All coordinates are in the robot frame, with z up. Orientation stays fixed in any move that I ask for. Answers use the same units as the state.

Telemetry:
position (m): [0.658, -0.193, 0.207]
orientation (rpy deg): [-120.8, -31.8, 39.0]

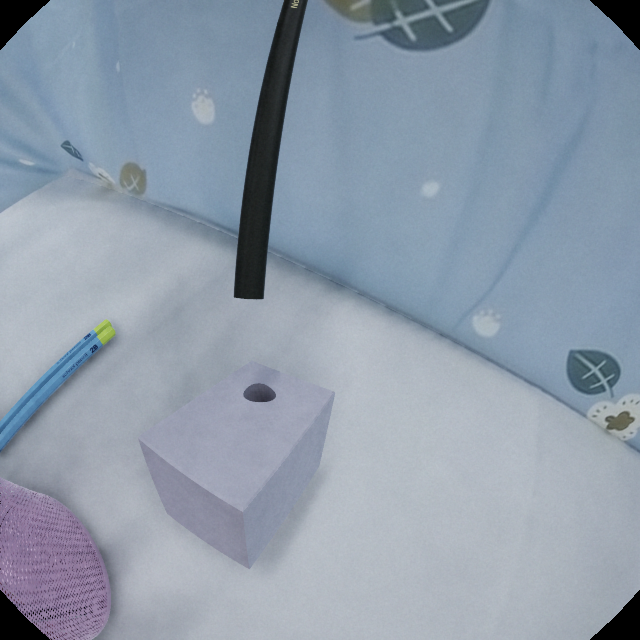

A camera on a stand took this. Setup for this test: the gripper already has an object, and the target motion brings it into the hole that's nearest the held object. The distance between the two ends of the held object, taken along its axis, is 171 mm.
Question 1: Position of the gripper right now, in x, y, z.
[0.658, -0.193, 0.207]

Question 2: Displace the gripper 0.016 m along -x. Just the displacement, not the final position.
[-0.016, 0.000, 0.000]
